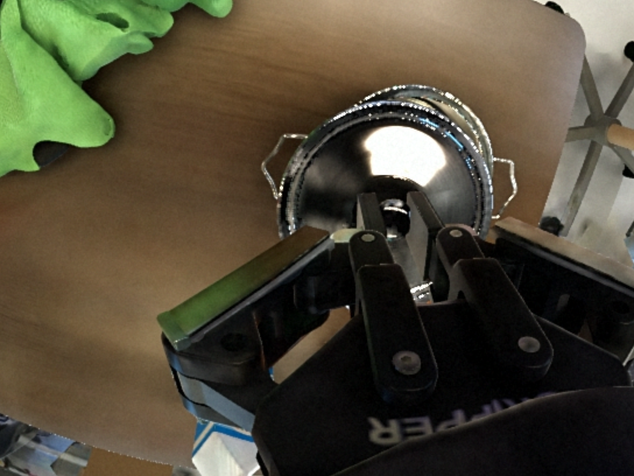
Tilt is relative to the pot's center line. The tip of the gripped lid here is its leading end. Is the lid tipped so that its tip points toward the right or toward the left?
Its tip points toward the right.
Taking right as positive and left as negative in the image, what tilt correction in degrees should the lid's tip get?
-7°
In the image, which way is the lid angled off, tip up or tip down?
Tip down
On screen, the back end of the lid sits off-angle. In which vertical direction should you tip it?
Down
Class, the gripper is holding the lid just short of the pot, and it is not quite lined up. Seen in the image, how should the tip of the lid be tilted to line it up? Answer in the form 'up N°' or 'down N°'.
up 7°
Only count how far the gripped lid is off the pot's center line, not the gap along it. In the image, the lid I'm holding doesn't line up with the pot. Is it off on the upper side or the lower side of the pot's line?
lower
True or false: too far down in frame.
True
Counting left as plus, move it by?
-17.8 mm
